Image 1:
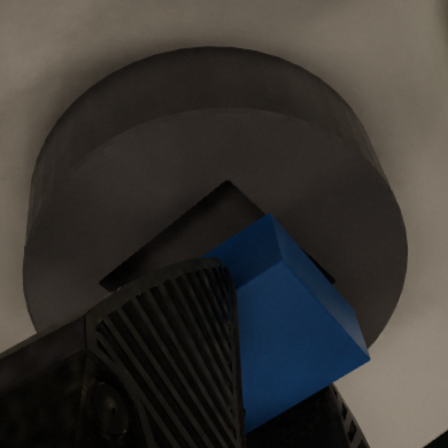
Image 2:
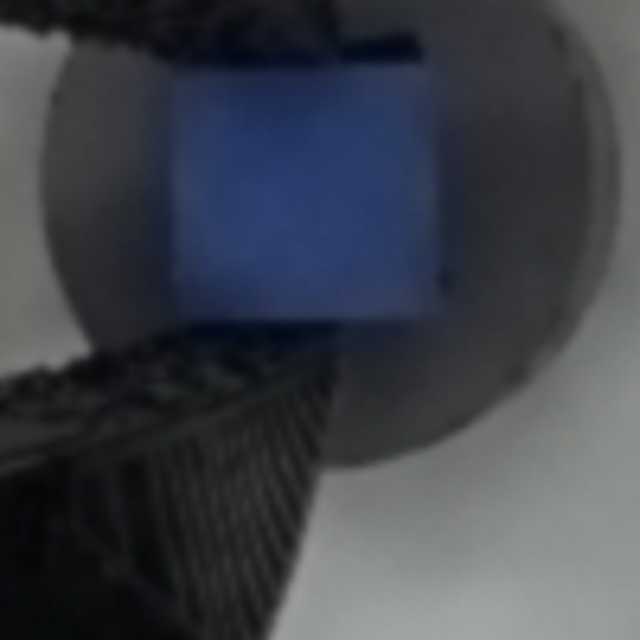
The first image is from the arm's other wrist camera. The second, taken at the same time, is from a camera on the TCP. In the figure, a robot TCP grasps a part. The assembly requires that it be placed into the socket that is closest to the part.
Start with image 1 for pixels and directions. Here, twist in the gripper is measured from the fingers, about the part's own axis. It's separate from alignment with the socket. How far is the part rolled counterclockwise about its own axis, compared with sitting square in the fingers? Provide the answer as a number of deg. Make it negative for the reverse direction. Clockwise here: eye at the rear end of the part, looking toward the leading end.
1

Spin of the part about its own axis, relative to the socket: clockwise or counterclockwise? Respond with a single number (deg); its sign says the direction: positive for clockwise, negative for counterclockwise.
6

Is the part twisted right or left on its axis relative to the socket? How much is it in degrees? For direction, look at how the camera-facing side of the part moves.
6° right

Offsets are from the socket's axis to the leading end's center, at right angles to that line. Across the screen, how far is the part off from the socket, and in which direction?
3.9 mm to the right

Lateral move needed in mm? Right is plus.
-3.9 mm

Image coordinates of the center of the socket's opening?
x=219, y=281

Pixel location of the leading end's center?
x=248, y=303

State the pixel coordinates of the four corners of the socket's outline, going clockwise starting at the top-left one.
x=97, y=282, x=227, y=178, x=336, y=281, x=211, y=372

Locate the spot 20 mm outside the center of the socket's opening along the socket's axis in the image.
x=232, y=366

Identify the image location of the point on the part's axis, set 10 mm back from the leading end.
x=257, y=346

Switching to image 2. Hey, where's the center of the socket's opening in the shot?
x=306, y=177

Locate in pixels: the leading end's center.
x=322, y=193

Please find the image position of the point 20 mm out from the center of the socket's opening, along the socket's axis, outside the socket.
x=251, y=175

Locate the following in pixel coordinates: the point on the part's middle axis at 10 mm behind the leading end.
x=296, y=193

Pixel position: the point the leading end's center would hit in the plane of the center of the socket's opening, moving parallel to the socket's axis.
x=339, y=193

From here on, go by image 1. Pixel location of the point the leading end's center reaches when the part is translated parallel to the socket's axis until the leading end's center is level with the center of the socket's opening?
x=243, y=277
